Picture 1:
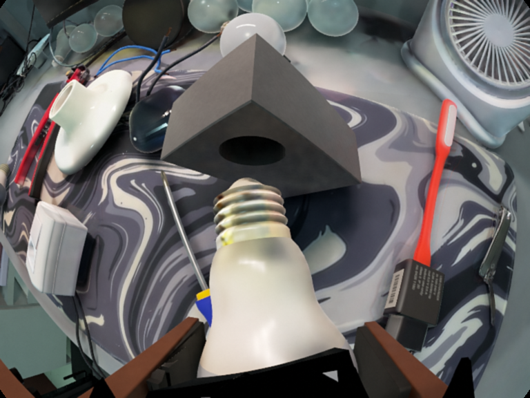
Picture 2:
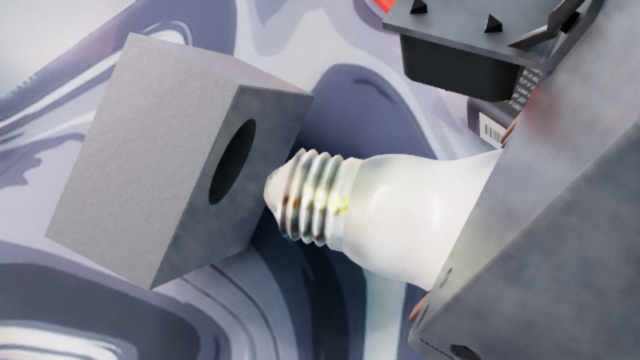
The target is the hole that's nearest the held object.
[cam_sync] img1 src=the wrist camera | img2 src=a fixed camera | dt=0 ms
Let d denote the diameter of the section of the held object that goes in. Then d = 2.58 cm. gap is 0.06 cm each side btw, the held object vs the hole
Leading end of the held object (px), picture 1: (244, 182)
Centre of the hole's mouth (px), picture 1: (252, 152)
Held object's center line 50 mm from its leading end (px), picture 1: (266, 319)
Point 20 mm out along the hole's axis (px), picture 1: (250, 201)
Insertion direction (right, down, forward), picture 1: [0.02, -0.97, 0.24]
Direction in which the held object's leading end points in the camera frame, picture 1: [-0.16, -0.91, 0.37]
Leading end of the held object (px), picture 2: (267, 186)
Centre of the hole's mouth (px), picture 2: (232, 162)
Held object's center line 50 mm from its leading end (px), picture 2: (444, 226)
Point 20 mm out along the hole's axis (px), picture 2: (295, 192)
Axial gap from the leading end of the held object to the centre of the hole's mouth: 12.4 mm
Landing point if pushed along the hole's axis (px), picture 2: (228, 167)
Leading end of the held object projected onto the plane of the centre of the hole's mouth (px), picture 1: (246, 152)
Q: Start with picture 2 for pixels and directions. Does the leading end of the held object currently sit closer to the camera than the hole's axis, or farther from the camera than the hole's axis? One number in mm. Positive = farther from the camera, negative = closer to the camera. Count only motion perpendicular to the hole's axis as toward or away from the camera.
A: -1.2
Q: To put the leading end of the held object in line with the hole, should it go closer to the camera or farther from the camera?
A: Farther
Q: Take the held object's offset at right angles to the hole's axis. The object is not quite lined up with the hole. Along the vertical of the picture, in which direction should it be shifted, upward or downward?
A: Upward
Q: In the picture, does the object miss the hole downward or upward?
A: It misses downward in the picture.
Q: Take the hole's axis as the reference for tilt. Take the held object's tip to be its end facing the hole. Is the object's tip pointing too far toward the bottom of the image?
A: Yes
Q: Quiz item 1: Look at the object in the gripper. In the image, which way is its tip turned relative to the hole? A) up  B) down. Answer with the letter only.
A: B
